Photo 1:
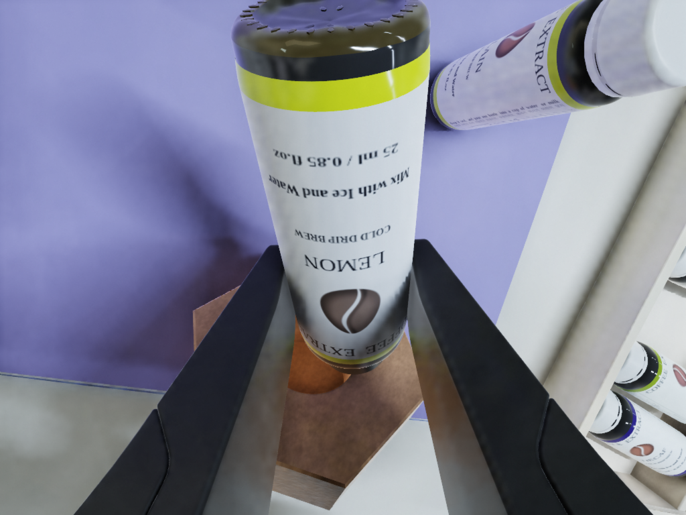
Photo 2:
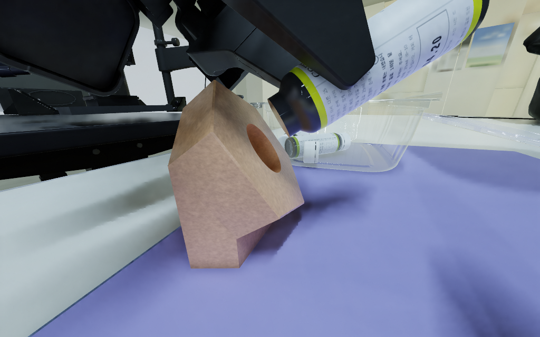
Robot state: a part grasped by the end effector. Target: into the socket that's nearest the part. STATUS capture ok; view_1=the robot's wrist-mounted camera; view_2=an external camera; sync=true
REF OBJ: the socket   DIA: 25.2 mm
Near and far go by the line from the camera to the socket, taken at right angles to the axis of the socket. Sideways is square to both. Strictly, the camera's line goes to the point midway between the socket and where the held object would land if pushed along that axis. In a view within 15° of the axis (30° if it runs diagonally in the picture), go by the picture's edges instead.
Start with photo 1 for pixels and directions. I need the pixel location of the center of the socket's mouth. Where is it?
[311, 349]
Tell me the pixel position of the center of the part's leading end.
[354, 343]
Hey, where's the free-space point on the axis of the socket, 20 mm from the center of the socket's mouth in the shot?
[324, 304]
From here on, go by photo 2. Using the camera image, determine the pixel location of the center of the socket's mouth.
[265, 147]
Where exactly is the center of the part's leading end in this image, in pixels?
[278, 118]
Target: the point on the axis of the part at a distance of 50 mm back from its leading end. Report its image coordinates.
[399, 42]
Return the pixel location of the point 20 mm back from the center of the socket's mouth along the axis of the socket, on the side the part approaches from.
[304, 122]
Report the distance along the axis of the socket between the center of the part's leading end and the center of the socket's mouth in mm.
13 mm
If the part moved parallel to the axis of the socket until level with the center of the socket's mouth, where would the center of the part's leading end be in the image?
[251, 137]
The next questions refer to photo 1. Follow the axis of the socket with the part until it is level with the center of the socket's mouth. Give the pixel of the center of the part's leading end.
[343, 371]
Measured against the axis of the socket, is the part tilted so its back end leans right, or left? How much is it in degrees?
Left, 15 degrees
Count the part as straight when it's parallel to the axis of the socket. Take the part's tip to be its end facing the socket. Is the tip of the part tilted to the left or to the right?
The tip is tilted to the right.
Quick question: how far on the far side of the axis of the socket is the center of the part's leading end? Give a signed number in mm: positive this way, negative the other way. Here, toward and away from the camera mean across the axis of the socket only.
-3
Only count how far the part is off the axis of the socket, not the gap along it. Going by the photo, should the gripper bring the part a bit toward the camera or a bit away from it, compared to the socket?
A bit away from the camera, 3 mm.
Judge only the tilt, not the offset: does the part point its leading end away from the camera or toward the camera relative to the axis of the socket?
Away
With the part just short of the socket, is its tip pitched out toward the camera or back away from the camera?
Back away from the camera
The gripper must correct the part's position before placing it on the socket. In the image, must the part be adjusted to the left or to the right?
To the left
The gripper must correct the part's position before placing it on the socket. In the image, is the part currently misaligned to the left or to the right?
To the right
